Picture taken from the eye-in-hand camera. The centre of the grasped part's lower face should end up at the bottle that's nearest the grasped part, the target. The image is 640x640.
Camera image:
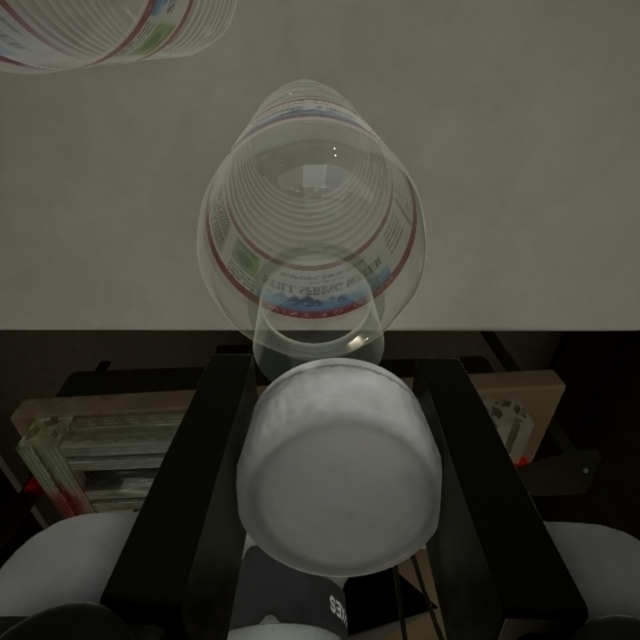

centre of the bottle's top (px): (316, 309)
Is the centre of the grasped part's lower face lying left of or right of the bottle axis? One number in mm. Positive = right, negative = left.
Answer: 1.9
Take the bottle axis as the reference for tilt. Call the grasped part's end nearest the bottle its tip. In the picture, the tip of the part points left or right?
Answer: right
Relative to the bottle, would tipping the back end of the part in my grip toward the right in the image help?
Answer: Yes
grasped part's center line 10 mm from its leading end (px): (338, 478)
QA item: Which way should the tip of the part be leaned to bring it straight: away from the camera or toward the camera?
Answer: The tip should be leaned 17° toward the camera.
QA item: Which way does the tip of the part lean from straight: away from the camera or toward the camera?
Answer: The tip leans 17° away from the camera.
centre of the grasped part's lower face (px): (337, 435)
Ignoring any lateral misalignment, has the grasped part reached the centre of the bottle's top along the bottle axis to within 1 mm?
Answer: no
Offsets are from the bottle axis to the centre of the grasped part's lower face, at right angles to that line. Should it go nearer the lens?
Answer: Yes
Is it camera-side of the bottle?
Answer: No.
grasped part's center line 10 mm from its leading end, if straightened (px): (342, 492)
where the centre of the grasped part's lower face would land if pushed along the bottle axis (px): (327, 331)
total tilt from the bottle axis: 17°
